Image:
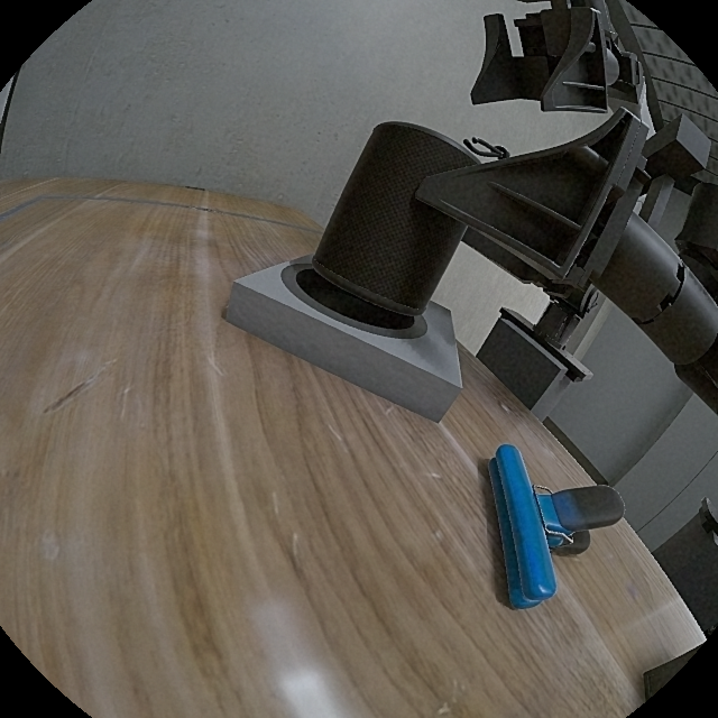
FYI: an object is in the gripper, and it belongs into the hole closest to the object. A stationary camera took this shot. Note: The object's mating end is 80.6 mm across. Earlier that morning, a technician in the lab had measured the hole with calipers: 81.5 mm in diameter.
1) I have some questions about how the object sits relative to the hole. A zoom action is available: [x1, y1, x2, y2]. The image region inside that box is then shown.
[120, 30, 530, 440]
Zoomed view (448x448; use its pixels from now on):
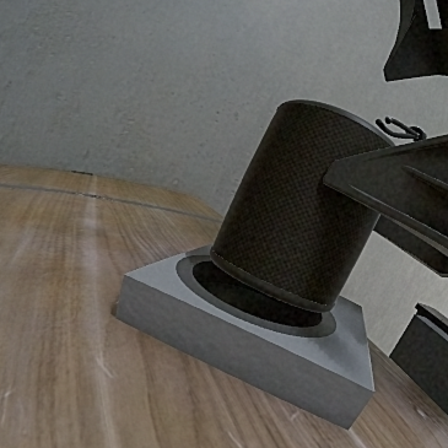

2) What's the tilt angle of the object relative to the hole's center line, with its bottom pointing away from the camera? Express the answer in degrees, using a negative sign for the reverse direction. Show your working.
If it were straight, the object would be seen about 74° from end-on
It's seen about 80° from end-on
Its back end leans 80 - 74 = 6° further from the camera, so its bottom points nearer to the camera
Answer: -6

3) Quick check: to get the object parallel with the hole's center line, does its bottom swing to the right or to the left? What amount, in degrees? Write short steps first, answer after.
Bottom at [269, 282]
50 mm back along its center line: [306, 207]
If it were straight, that would be at [303, 205]
The difference has a component of 3.5 px to the right
At about 1.76 px/mm, that's 3.5 / 1.76 = 2.0 mm
Its back end leans asin(2.0 / 50) = 2° that way, so its bottom points to the left
Answer: right, 2°

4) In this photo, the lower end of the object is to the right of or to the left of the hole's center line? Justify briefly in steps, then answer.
Bottom at [269, 282], hole at [259, 289]
Gap along the axis ≈ 4.8 mm
Pushed straight in, it lands at [266, 289]
Its miss has a component of 7.0 px to the right
Scale that way ≈ 1.68 px/mm
Offset = 7.0 / 1.68 = 4.2 mm
Answer: right

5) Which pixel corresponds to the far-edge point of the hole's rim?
[266, 273]

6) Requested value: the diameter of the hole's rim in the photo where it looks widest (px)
139 px

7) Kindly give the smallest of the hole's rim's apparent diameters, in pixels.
44 px

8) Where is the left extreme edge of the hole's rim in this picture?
[195, 264]

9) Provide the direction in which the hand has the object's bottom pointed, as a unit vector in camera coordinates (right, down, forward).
[-0.41, 0.83, 0.38]

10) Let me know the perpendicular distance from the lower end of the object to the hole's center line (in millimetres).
7.4 mm
